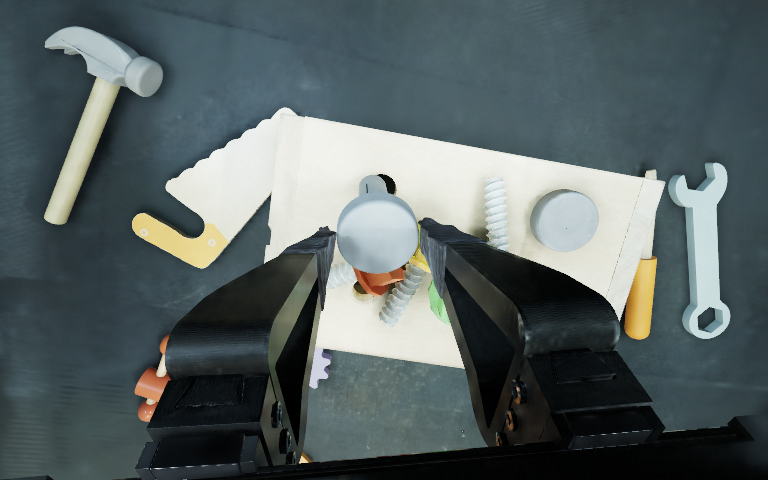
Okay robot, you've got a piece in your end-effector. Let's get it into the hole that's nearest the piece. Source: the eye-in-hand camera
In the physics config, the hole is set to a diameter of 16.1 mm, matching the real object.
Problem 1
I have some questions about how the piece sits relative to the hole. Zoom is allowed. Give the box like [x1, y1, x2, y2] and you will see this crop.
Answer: [320, 140, 420, 240]
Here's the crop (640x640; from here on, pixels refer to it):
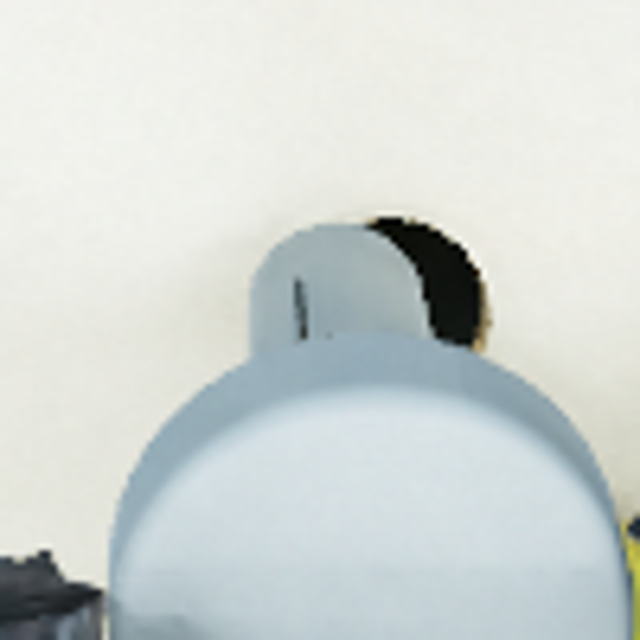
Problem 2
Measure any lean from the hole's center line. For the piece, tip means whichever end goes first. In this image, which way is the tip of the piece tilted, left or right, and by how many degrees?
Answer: Left, 3 degrees
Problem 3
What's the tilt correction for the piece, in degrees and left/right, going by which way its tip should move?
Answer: 3° right
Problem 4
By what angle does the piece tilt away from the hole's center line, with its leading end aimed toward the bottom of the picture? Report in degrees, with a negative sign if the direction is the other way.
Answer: -17
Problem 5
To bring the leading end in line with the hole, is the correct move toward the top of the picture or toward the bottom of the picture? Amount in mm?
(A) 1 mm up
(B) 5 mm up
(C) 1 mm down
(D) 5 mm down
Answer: C
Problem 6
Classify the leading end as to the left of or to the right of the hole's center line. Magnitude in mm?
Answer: Left, 5 mm
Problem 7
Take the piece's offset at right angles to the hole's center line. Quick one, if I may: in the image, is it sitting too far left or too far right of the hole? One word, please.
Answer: left
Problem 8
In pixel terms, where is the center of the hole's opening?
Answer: (392, 317)
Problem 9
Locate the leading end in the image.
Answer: (334, 304)
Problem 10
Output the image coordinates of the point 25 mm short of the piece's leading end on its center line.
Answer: (349, 435)
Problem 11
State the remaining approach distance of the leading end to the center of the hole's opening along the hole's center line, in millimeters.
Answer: Hard to tell when looking along the axis: roughly 0 to 11 mm. A side view would settle it.
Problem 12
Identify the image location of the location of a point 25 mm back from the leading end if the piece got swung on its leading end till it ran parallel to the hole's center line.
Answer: (333, 334)
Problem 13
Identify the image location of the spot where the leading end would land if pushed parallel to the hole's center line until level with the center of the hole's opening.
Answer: (334, 300)
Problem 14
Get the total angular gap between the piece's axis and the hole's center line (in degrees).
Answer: 17°
